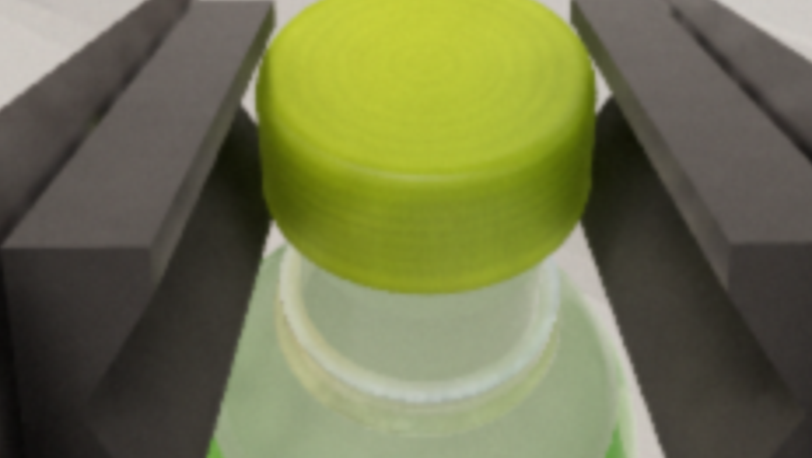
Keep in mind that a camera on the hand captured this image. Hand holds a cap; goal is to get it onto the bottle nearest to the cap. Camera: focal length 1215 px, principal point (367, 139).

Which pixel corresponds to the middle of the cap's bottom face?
(425, 171)

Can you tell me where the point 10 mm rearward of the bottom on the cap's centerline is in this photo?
(424, 89)

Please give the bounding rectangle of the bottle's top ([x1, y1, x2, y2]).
[297, 120, 551, 317]

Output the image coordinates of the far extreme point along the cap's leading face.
(434, 69)

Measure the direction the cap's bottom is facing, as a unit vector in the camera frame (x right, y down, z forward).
[0.04, 0.74, 0.67]

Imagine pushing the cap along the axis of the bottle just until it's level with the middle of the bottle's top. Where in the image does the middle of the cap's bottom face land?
(420, 233)

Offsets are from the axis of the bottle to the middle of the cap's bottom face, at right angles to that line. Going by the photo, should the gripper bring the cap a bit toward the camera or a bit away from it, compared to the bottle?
A bit away from the camera, 2.7 mm.

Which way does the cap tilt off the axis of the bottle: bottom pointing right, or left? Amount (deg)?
4° right

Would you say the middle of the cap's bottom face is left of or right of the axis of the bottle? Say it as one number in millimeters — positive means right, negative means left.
-0.3

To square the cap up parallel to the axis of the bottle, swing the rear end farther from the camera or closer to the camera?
closer

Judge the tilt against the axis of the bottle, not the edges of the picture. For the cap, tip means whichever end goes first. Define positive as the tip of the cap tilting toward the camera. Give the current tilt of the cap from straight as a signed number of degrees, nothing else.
6
